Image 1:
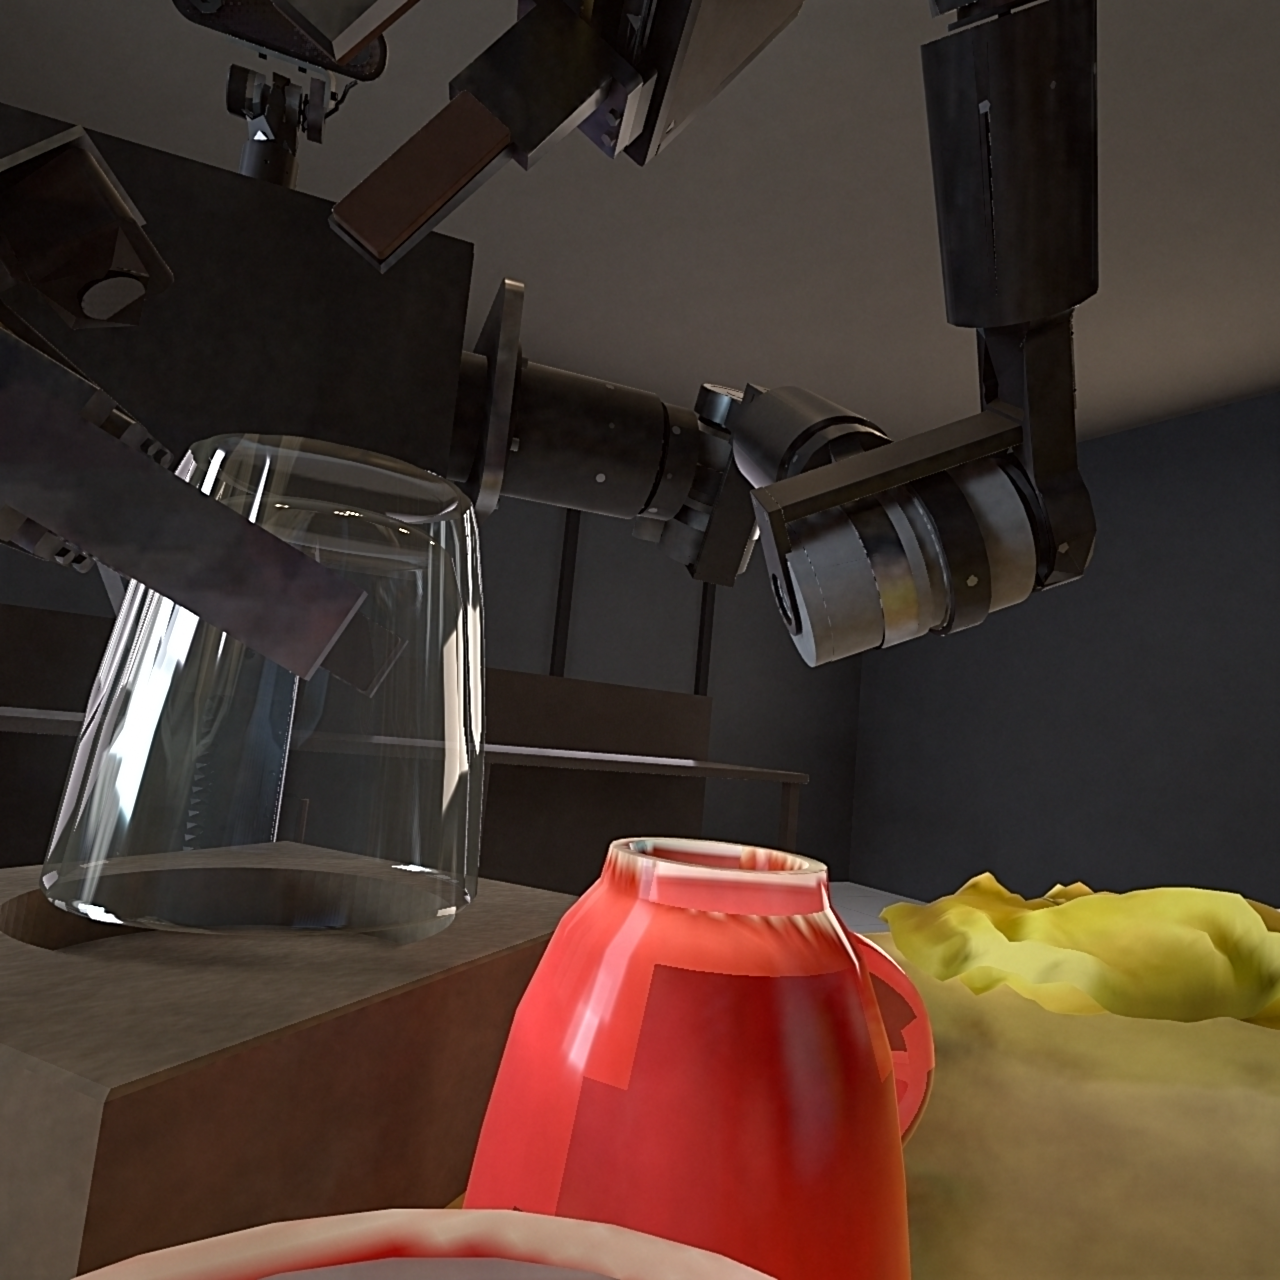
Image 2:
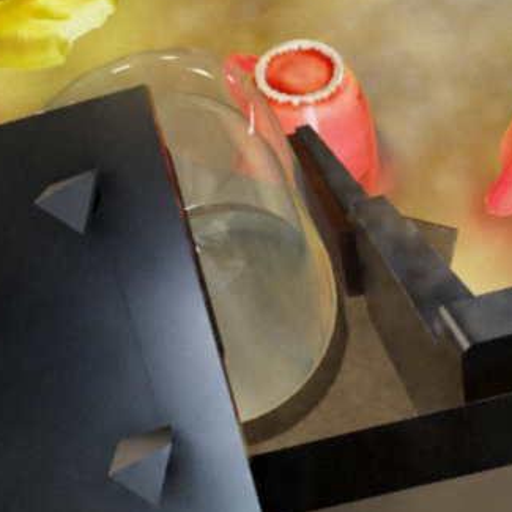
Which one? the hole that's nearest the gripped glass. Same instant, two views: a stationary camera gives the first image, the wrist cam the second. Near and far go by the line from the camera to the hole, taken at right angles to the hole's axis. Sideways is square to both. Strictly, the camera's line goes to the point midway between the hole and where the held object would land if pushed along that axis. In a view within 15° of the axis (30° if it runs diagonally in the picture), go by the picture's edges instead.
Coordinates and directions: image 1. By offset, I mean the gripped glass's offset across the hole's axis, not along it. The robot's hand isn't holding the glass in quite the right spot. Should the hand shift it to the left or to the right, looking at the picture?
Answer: It should shift it to the left.
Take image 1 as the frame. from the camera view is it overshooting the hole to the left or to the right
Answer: to the right
